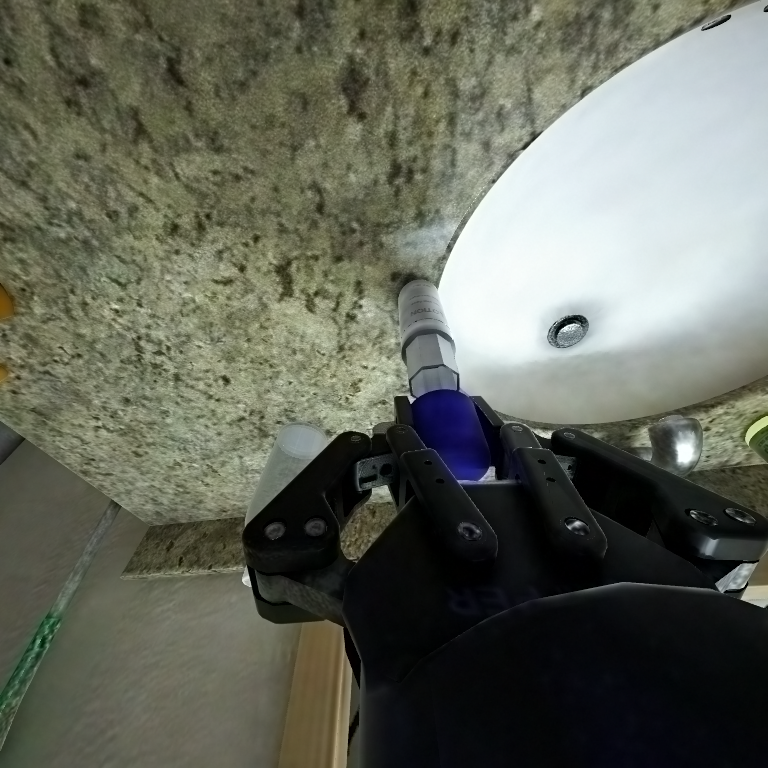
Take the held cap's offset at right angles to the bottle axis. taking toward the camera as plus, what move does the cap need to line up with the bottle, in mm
+5 mm
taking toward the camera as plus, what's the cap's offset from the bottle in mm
-5 mm
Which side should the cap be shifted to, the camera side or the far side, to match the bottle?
The camera side, 5 mm.
